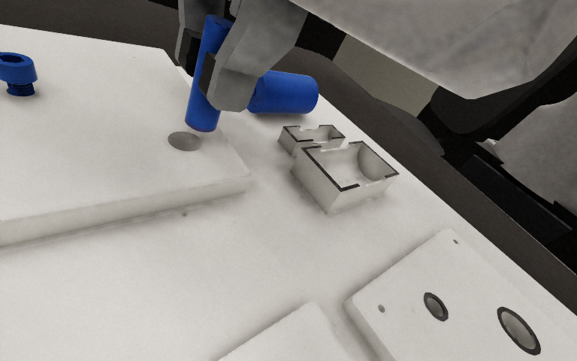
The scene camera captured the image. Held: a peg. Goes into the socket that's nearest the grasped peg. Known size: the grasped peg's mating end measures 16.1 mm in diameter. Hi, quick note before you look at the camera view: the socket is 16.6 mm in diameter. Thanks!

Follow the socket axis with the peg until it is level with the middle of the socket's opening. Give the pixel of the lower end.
[198, 136]
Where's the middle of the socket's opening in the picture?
[185, 140]
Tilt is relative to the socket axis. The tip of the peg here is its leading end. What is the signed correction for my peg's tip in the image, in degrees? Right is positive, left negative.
3.3°
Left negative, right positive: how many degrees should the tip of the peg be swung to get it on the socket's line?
3.3°
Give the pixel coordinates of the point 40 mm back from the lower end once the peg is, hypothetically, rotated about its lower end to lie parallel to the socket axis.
[213, 45]
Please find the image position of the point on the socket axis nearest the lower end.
[187, 128]
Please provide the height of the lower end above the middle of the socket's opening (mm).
8.0 mm
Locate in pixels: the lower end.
[200, 124]
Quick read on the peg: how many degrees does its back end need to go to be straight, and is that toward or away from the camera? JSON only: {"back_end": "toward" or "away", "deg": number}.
{"back_end": "toward", "deg": 1.8}
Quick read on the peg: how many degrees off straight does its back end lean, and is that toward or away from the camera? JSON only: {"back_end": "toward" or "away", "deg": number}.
{"back_end": "away", "deg": 1.8}
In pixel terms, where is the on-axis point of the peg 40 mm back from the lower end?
[219, 46]
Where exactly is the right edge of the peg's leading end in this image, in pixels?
[216, 128]
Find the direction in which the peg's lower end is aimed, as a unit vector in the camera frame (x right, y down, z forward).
[-0.40, 0.72, 0.56]
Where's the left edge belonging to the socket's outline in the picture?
[167, 137]
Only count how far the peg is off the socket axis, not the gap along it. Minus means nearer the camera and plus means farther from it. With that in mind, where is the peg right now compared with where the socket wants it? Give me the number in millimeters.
+6.2 mm
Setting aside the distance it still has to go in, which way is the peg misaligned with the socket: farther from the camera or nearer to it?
Farther
